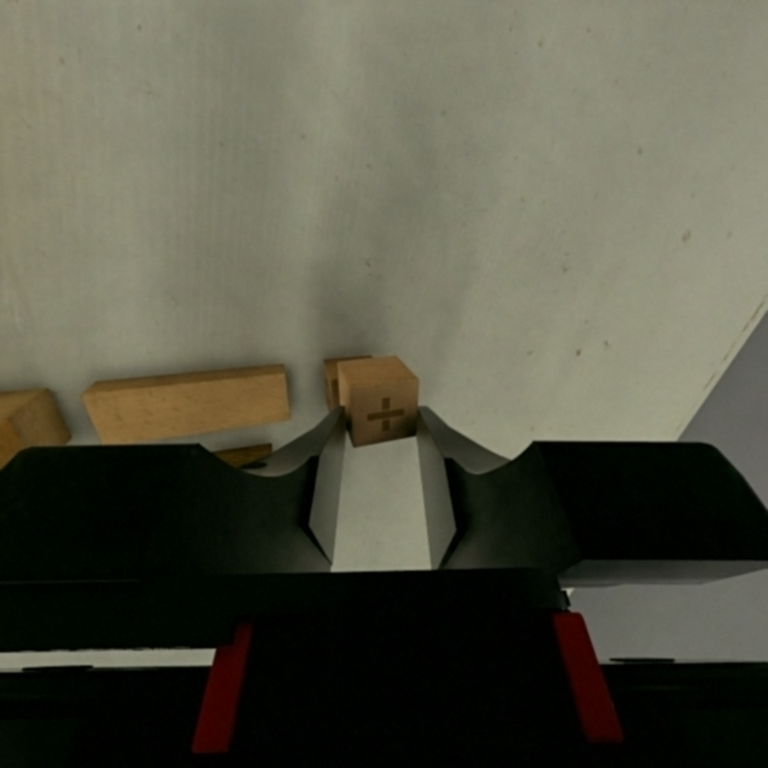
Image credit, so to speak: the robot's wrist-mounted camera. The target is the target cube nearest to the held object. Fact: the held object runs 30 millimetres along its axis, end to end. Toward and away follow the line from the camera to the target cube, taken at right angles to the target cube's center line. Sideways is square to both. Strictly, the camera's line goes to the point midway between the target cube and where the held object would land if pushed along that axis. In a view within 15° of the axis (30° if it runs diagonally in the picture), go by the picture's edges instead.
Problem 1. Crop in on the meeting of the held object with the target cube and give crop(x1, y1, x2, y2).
crop(260, 290, 450, 480)
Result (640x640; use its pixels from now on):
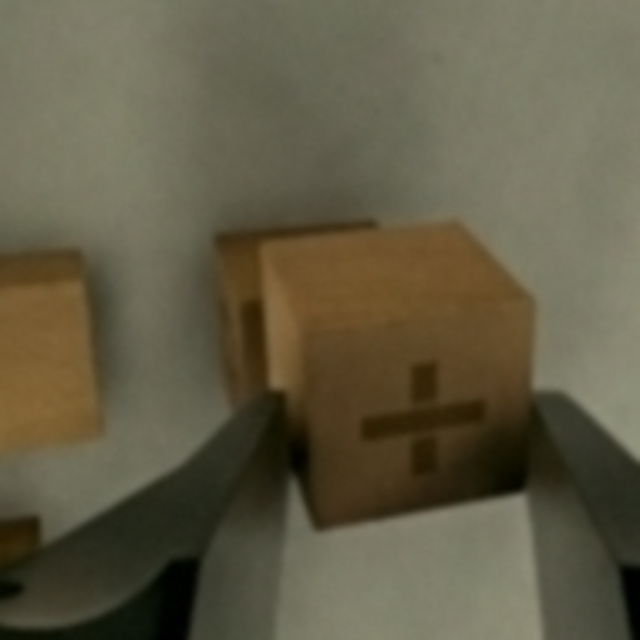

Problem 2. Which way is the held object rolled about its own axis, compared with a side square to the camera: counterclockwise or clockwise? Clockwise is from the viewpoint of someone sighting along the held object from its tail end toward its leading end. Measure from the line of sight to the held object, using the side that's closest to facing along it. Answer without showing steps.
Clockwise

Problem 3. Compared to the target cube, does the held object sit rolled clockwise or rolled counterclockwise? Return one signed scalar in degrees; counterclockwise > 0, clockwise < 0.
2

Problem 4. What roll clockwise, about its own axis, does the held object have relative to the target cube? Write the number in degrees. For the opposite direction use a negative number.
-2

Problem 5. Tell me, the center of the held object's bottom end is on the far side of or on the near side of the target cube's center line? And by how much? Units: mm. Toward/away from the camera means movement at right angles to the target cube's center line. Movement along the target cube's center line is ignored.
Near side, 12 mm

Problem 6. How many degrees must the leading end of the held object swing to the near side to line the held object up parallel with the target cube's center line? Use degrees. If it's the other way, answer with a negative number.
1

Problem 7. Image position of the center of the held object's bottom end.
(364, 320)

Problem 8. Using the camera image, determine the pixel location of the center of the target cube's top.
(335, 375)

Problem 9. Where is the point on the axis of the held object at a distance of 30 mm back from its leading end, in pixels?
(424, 419)

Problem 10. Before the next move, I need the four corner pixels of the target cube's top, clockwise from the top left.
(238, 300), (427, 281), (421, 441), (246, 467)

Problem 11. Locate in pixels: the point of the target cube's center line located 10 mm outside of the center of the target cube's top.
(351, 406)

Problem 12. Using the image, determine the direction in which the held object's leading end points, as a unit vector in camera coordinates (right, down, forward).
[-0.30, -0.42, 0.86]

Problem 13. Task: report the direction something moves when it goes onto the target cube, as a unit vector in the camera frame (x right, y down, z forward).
[-0.30, -0.42, 0.85]

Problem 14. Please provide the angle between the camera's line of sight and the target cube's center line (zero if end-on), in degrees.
32°

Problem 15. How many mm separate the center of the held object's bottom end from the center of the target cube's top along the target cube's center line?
9 mm

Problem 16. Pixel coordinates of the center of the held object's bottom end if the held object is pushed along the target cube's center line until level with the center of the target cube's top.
(349, 296)

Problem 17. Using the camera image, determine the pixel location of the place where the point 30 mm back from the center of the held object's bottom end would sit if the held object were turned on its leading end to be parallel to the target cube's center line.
(426, 421)
